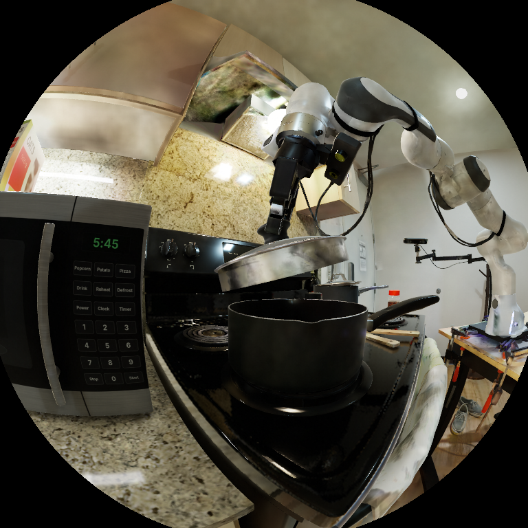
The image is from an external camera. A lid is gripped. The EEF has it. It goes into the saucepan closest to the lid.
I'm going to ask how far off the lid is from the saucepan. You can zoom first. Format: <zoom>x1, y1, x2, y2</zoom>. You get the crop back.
<zoom>130, 150, 420, 440</zoom>
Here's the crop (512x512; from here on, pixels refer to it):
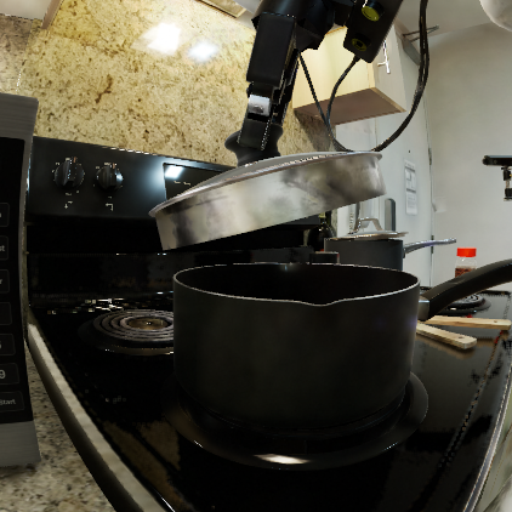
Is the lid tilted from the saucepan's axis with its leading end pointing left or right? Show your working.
Leading end at (275, 223)
50 mm back along its center line: (261, 167)
If it were straight, that would be at (275, 166)
The difference has a component of 14.2 px left
At about 1.13 px/mm, that's 14.2 / 1.13 = 12.6 mm
Its upper end leans asin(12.6 / 50) = 15° that way, so its leading end points right
So: Right
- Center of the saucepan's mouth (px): (297, 276)
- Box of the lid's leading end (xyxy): [163, 194, 387, 250]
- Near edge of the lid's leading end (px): (271, 226)
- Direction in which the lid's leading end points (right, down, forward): [0.24, 0.97, -0.07]
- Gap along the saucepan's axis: 45.7 mm
